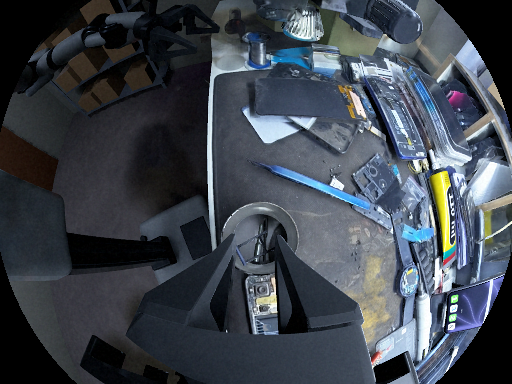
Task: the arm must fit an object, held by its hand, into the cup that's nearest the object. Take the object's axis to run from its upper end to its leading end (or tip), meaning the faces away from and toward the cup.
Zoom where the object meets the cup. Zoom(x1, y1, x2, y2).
zoom(180, 150, 360, 330)
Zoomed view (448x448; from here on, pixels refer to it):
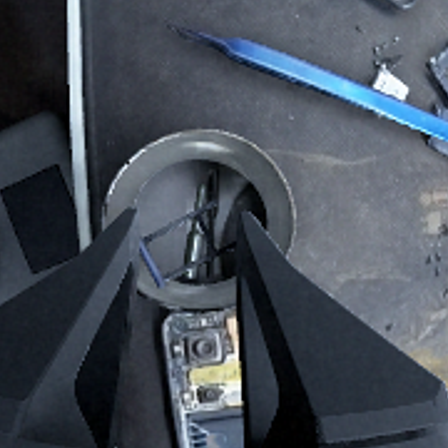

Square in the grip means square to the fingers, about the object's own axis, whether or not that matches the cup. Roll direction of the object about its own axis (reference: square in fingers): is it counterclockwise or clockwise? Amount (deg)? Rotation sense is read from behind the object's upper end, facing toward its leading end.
counterclockwise, 30 degrees

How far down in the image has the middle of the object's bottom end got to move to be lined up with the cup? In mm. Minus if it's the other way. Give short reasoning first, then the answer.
Leading end at (188, 243), cup at (198, 222)
Gap along the axis ≈ 5.2 mm
Pushed straight in, it lands at (188, 243)
Its miss has a component of 21.2 px down in the image
Scale that way ≈ 3.38 px/mm
Offset = 21.2 / 3.38 = 6.3 mm
Final answer: -6.3
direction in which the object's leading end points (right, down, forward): [0.01, 0.47, 0.88]
